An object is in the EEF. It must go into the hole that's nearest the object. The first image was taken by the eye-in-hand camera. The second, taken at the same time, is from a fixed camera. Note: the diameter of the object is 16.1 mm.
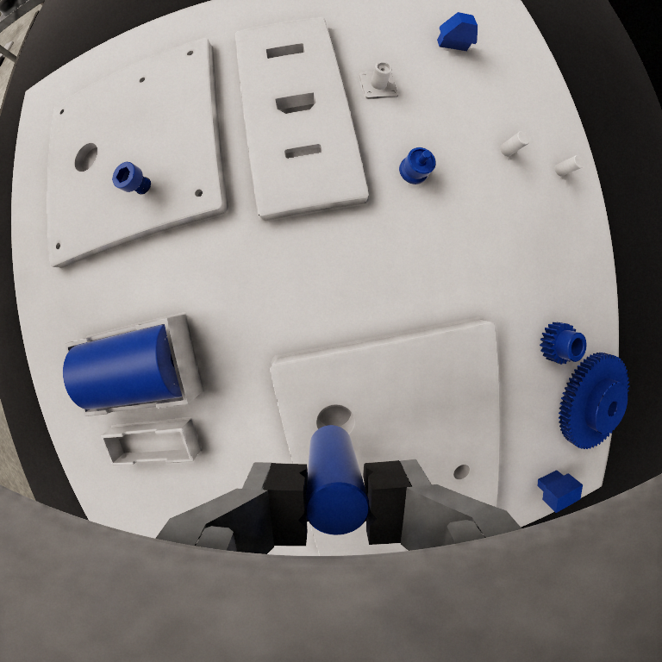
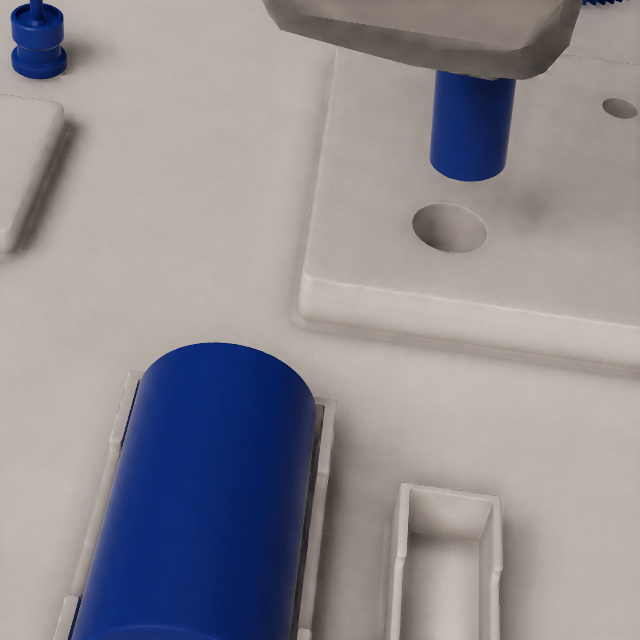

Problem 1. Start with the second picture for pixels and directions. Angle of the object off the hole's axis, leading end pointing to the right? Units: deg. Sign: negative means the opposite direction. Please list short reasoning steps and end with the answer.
Leading end at [467, 160]
10 mm back along its center line: [471, 120]
If it were straight, that would be at [477, 121]
The difference has a component of 5.7 px to the left
At about 4.89 px/mm, that's 5.7 / 4.89 = 1.2 mm
Its back end leans asin(1.2 / 10) = 7° that way, so its leading end points to the right
Answer: 7
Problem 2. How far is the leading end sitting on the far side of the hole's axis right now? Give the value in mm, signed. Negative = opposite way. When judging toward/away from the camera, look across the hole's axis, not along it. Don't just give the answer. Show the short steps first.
The second picture: leading end at [467, 160], hole at [449, 227]
The first picture: leading end at [330, 444], hole at [335, 422]
Let g be the gap along the axis, d the offset away from the second picture's camera, and s the offset to the right in the second picture
s ≈ 0.2 mm
In the second picture it looks 14.5 mm out along the axis: 0.78 g + 0.63 d = 14.5
In the first picture it looks -2.9 mm across the axis (right is positive): 1.0 d - 0.08 s = -2.9
Solving: g = 20.9 mm, d = -2.9 mm
Answer: -2.9
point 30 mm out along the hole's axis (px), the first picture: [339, 454]
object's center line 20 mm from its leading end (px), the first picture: [332, 465]
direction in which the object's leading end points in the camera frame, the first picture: [-0.03, -0.01, 1.00]
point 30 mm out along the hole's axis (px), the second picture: [476, 117]
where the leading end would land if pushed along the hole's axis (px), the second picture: [448, 235]
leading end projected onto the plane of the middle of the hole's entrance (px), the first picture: [329, 423]
